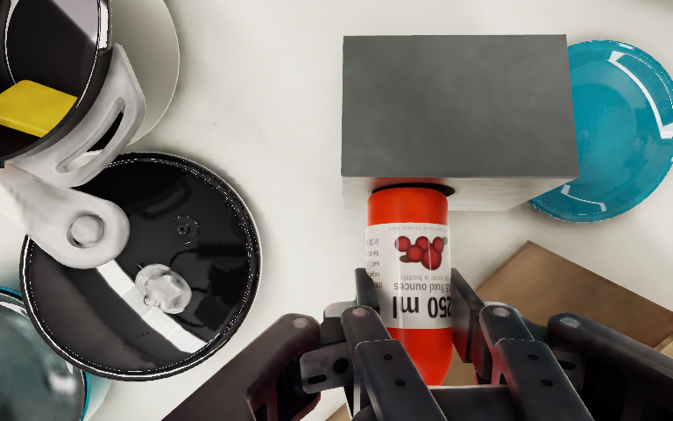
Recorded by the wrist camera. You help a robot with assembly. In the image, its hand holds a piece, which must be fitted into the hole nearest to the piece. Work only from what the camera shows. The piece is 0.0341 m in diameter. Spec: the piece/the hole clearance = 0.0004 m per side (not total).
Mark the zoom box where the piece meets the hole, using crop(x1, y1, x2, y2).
crop(310, 180, 550, 420)
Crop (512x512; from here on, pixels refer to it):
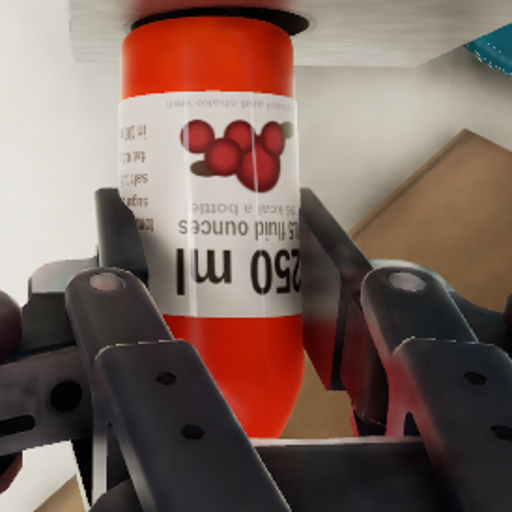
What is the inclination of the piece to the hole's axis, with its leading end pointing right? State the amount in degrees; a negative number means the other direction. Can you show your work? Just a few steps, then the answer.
Leading end at (204, 31)
50 mm back along its center line: (209, 290)
If it were straight, that would be at (208, 290)
The difference has a component of 1.0 px right
At about 5.39 px/mm, that's 1.0 / 5.39 = 0.2 mm
Its back end leans asin(0.2 / 50) = 0° that way
Final answer: 0
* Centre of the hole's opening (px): (218, 28)
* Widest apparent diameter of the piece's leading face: 162 px
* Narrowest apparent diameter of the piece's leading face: 34 px
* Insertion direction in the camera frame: [0.02, -0.98, 0.18]
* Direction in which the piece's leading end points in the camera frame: [0.01, -0.98, 0.18]
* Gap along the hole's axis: 0.6 mm
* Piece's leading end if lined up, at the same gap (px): (218, 31)
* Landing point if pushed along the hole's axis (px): (204, 28)
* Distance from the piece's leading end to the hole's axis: 2.6 mm
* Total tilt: 0°
